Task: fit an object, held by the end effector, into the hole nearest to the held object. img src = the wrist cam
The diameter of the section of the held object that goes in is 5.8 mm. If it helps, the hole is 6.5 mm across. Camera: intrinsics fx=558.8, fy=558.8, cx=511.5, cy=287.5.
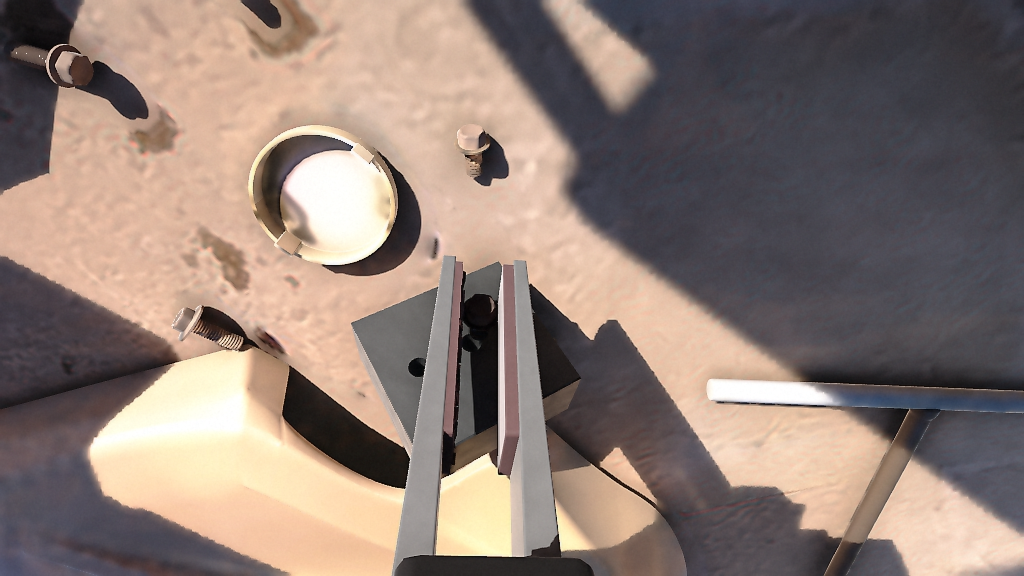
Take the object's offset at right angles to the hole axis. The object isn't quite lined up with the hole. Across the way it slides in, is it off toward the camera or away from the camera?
away

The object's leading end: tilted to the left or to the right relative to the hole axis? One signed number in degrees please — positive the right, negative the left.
0

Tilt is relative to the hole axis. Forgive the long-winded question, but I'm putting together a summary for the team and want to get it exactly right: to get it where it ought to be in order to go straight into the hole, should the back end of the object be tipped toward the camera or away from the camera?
Away
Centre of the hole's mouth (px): [471, 342]
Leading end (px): [478, 333]
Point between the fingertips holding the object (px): [482, 285]
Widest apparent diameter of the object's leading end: 18 px
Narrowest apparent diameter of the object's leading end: 16 px
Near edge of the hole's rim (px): [470, 351]
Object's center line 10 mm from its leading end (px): [480, 318]
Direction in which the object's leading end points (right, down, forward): [-0.09, 0.51, 0.86]
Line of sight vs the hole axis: 29°
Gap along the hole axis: 2.5 mm
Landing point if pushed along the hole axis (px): [478, 336]
